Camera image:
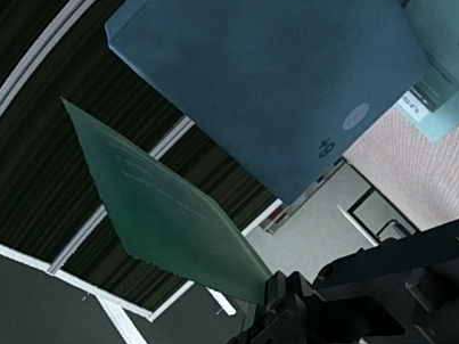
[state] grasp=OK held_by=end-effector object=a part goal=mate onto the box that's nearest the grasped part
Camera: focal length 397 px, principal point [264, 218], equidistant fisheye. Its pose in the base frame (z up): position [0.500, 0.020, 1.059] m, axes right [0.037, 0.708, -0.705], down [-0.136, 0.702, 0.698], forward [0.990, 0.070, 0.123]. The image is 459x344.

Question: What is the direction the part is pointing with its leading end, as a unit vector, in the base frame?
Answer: [0.00, 0.00, -1.00]

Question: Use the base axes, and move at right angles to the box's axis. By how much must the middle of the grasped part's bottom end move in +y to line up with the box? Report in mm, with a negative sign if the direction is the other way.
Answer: -28.8

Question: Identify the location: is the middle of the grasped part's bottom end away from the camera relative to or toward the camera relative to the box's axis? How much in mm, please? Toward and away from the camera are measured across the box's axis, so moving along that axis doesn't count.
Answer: Can't tell exactly from this view: probably between 16.0 mm toward and 1.0 mm away. I'd look again from closer, or from another side.

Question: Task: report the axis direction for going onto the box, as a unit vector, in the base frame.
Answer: [0.00, 0.00, -1.00]

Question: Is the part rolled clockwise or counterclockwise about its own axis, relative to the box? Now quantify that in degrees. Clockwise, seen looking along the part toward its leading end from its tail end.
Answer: clockwise, 11.5°

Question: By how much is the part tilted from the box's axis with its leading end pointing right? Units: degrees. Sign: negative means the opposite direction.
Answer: -0.2

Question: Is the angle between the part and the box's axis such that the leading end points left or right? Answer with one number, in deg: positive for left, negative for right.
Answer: 0.2

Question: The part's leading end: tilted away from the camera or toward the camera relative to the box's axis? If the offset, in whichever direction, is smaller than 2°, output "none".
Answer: none

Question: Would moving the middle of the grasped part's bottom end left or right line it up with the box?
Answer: left

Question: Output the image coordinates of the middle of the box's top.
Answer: [187, 108]

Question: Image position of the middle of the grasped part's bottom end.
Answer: [192, 209]

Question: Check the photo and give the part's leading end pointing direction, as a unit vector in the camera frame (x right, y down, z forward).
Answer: [0.70, -0.70, -0.12]

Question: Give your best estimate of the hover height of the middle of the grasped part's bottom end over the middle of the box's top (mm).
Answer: 25.8 mm

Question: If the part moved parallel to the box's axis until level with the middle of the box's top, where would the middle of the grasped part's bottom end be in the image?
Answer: [240, 160]
